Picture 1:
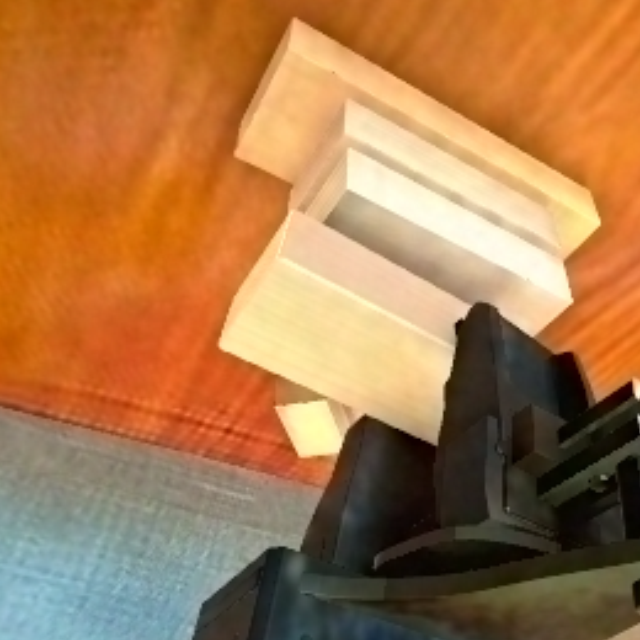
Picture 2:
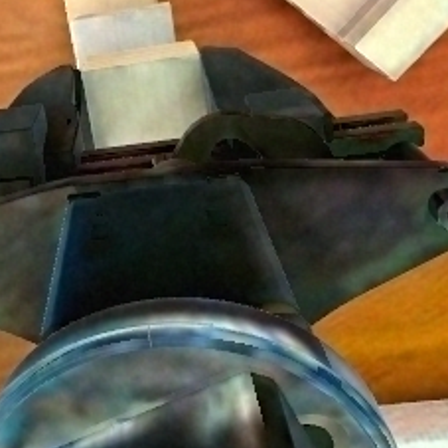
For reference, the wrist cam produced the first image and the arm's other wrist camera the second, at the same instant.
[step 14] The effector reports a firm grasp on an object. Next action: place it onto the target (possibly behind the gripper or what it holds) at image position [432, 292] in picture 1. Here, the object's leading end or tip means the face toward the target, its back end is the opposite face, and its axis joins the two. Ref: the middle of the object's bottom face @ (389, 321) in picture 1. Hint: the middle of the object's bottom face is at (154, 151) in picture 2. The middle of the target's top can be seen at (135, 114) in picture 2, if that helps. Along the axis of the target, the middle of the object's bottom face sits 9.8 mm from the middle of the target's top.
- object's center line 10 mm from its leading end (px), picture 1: (384, 354)
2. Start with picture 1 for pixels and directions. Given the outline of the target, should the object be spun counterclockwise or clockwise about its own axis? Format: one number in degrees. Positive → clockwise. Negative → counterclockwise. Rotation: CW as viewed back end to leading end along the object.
-0.1
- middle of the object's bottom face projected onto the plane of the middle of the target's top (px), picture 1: (388, 289)
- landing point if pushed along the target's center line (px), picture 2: (155, 141)
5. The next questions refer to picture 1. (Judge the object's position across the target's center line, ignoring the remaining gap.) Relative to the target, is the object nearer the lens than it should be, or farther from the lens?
Nearer
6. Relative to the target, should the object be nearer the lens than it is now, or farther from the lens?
Farther
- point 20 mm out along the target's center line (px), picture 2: (132, 133)
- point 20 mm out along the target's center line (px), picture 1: (437, 358)
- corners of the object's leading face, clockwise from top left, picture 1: (293, 205), (541, 343), (461, 408), (232, 298)
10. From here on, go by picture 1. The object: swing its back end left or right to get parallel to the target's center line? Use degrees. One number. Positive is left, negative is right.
-6.4
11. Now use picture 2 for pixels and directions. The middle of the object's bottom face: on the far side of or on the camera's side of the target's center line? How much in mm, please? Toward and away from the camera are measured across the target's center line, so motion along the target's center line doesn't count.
far side, 7.5 mm
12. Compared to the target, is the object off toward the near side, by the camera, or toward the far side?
Toward the far side, 7.5 mm.
